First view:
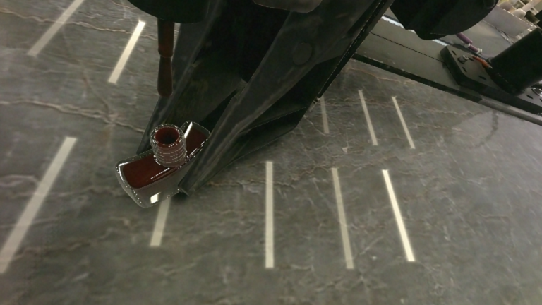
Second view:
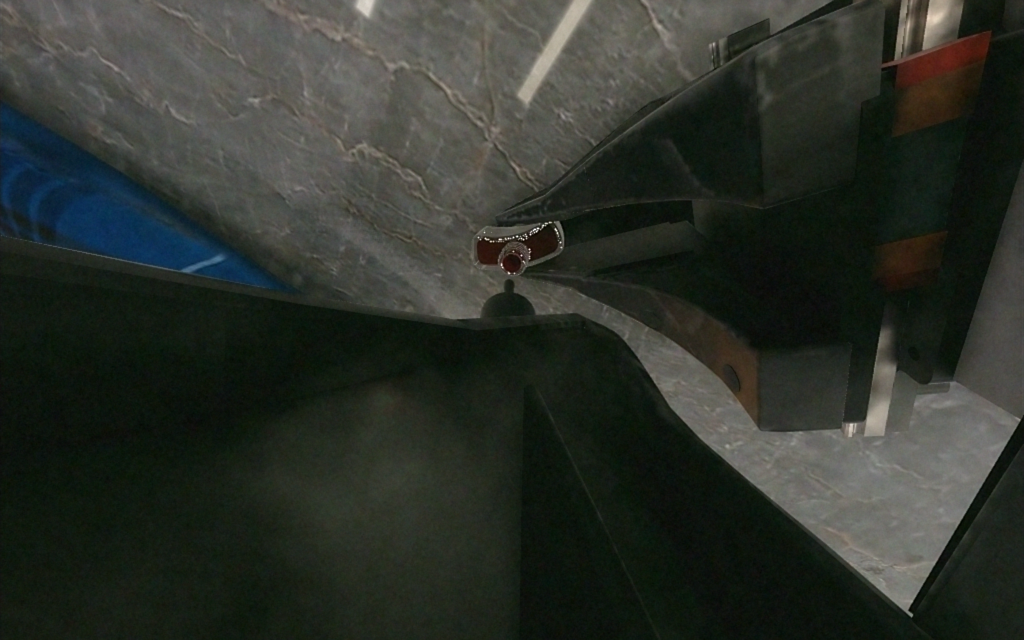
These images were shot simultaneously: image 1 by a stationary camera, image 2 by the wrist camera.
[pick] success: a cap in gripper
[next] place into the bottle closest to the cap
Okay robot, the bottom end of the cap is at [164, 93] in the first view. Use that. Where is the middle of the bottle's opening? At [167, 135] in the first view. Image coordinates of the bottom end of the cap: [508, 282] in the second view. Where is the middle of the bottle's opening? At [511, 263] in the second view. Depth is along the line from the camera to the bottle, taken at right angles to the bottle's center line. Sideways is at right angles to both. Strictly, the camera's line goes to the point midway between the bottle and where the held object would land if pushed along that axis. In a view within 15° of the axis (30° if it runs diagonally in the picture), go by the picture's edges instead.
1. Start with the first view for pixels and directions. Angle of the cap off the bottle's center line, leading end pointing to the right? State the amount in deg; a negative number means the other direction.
-7
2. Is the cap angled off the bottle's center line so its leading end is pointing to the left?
yes
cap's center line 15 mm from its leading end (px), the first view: [165, 45]
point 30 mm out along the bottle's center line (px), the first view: [153, 69]
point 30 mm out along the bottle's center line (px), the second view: [499, 293]
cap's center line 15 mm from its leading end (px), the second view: [508, 301]
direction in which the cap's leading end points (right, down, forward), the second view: [0.01, -0.48, 0.88]
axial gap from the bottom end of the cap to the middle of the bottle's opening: 21 mm
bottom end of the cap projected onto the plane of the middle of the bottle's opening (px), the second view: [516, 263]
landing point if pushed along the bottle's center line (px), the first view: [171, 133]
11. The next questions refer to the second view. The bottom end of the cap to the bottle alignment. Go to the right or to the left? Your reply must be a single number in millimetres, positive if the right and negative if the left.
-2
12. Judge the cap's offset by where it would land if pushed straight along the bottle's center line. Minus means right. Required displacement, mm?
2 mm
